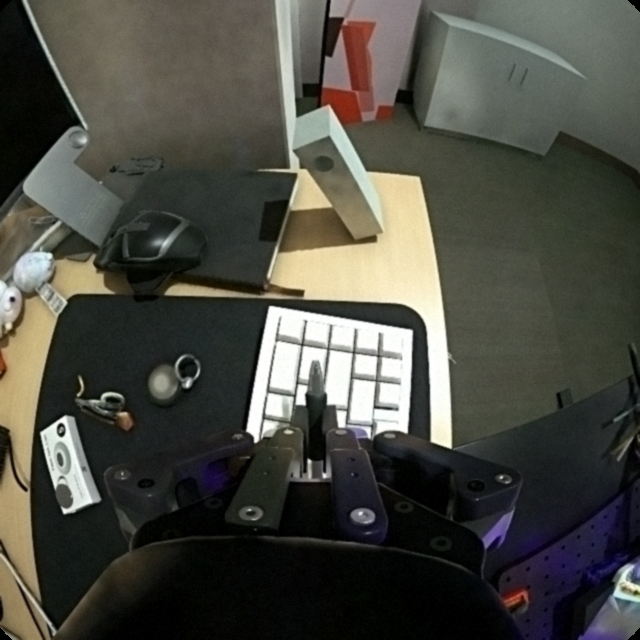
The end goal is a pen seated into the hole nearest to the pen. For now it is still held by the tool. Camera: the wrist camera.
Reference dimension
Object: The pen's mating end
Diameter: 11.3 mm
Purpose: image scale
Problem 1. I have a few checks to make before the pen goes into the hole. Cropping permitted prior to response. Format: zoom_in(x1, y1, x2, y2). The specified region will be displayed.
zoom_in(80, 10, 470, 400)
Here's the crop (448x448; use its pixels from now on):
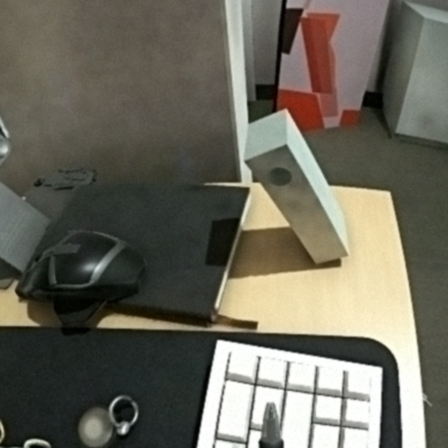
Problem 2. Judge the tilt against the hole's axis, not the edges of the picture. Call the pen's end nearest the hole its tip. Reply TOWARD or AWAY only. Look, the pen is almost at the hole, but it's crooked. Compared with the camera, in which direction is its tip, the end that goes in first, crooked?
TOWARD
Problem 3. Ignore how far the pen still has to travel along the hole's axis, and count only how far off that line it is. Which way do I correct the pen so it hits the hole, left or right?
right
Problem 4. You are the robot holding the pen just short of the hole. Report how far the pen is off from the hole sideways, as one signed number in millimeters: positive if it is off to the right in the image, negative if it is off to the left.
-2.5 mm
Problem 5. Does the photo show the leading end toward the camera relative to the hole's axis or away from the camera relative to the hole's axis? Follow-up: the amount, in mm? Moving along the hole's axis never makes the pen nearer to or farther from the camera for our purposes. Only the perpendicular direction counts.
Toward, 0.1 mm
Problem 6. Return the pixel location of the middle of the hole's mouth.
x=279, y=177
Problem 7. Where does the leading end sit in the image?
x=270, y=402
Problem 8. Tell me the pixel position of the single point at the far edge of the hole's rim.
x=279, y=186
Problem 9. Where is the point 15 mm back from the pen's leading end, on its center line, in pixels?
x=271, y=435
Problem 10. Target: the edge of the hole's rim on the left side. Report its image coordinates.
x=267, y=176
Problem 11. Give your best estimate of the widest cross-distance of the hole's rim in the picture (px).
25 px
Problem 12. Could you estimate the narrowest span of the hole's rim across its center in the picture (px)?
18 px
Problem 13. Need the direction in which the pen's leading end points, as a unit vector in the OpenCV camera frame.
[-0.01, -1.00, -0.05]
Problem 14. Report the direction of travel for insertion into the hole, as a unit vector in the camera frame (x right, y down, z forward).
[0.01, -0.93, 0.38]
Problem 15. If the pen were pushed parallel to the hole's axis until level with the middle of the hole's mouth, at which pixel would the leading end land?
x=275, y=176
